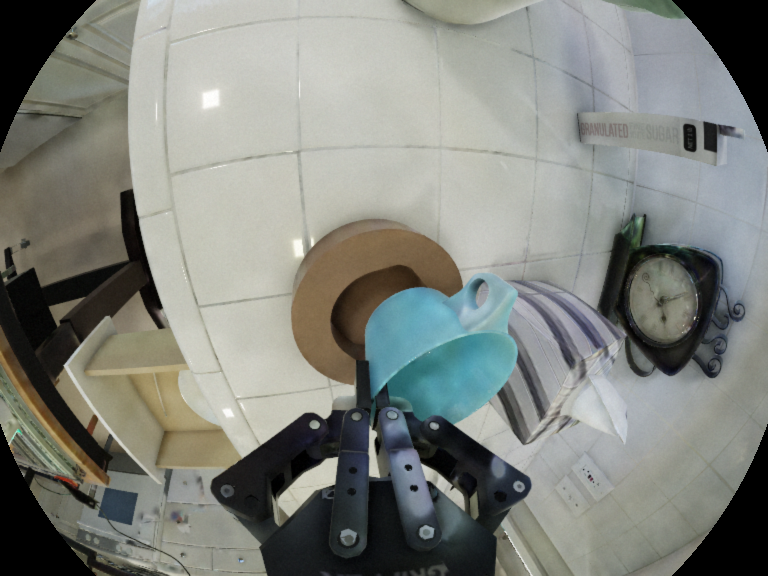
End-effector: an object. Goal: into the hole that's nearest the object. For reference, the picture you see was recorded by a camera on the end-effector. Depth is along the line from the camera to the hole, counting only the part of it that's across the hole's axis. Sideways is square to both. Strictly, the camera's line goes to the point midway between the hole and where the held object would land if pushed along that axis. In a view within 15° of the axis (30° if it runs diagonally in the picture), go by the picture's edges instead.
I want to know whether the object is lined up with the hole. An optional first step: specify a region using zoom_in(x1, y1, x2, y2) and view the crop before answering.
zoom_in(270, 220, 490, 440)
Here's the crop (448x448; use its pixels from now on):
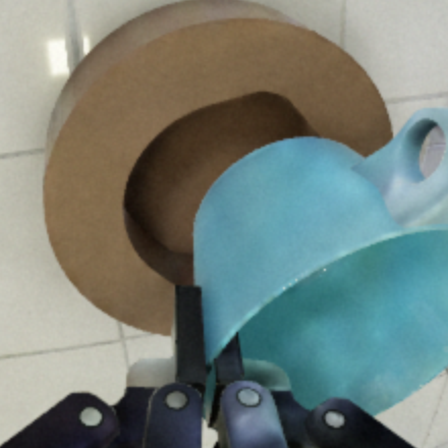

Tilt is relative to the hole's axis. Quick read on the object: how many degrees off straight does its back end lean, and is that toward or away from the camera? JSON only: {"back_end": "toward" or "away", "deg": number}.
{"back_end": "away", "deg": 8}

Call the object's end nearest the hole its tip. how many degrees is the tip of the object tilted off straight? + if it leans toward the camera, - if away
+8°
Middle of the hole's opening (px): [232, 202]
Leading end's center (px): [282, 213]
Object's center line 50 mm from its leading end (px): [342, 315]
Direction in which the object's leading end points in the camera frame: [-0.31, -0.53, 0.79]
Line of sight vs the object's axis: 47 degrees
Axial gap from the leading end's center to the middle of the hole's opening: 14 mm
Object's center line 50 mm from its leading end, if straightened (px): [341, 299]
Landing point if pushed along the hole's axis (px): [269, 194]
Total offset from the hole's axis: 15 mm
